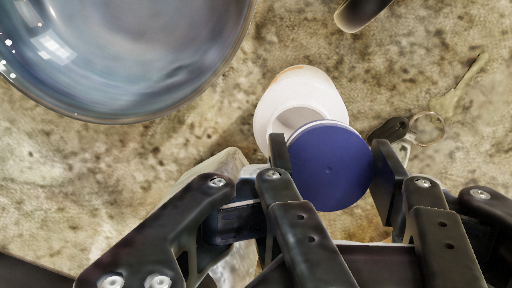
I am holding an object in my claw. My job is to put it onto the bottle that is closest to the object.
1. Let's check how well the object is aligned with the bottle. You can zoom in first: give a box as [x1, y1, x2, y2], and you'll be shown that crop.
[230, 40, 430, 240]
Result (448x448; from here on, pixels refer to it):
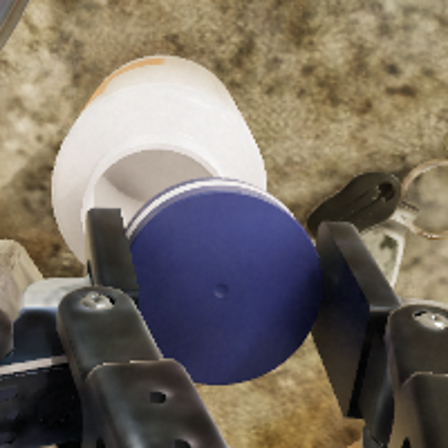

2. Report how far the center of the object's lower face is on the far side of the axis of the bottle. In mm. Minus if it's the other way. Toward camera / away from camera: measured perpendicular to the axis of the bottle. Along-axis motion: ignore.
11.2

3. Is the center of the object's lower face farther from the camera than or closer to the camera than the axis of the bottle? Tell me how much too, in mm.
farther, 11.2 mm

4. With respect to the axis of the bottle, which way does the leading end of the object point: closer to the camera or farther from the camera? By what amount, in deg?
farther, 4°

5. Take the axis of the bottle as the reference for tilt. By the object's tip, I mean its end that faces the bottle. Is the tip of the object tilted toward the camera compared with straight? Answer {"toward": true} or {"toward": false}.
{"toward": false}

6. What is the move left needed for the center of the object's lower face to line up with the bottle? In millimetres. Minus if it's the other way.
10.4

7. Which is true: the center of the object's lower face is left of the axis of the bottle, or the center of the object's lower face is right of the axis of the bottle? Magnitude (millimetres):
right, 10.4 mm

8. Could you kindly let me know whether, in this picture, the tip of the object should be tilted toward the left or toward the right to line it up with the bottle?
The tip should be tilted toward the right.

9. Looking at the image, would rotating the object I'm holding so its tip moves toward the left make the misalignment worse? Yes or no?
Yes

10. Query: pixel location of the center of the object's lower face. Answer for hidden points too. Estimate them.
(210, 273)

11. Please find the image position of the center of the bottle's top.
(156, 217)

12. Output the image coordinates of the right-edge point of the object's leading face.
(308, 265)

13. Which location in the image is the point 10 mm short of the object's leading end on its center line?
(218, 285)

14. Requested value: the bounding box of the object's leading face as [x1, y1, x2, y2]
[112, 176, 308, 364]

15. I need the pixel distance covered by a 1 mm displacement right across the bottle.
4.8

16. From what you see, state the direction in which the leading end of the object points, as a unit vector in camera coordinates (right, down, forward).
[0.02, -0.21, 0.98]

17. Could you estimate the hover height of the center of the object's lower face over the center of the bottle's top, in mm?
4.9 mm

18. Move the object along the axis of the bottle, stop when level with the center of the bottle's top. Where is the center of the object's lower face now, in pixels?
(209, 265)

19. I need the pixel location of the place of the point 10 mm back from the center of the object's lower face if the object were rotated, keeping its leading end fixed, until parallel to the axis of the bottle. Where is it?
(212, 289)

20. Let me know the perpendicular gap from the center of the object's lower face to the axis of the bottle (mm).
15.3 mm
